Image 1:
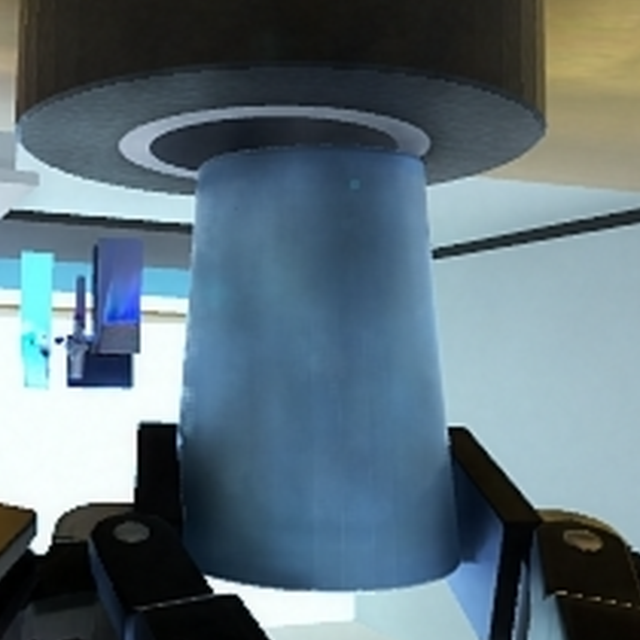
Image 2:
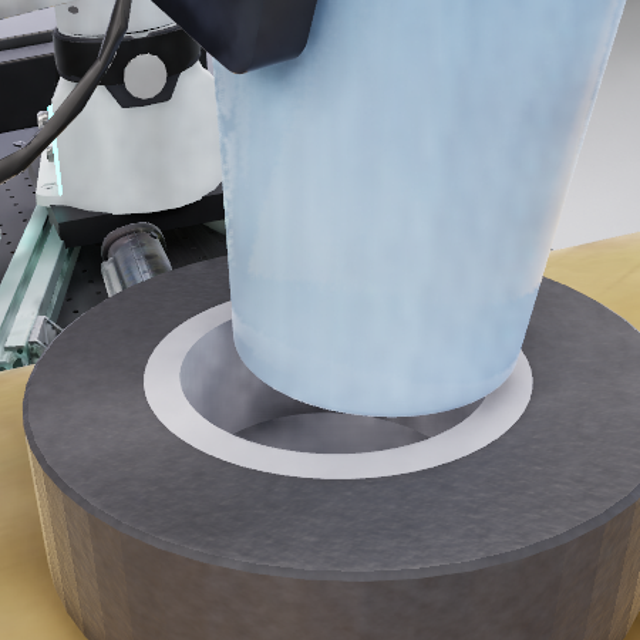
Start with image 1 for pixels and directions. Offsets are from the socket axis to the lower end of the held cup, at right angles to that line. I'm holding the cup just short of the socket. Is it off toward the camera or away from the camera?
It's off away from the camera.
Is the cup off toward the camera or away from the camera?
away from the camera
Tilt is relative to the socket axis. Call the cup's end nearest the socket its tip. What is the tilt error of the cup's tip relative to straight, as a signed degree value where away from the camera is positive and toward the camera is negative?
-4°
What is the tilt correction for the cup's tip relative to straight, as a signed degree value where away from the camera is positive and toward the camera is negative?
+4°
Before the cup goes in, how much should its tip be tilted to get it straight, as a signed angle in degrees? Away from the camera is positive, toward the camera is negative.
+4°
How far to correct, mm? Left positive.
6 mm
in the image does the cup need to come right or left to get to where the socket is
left
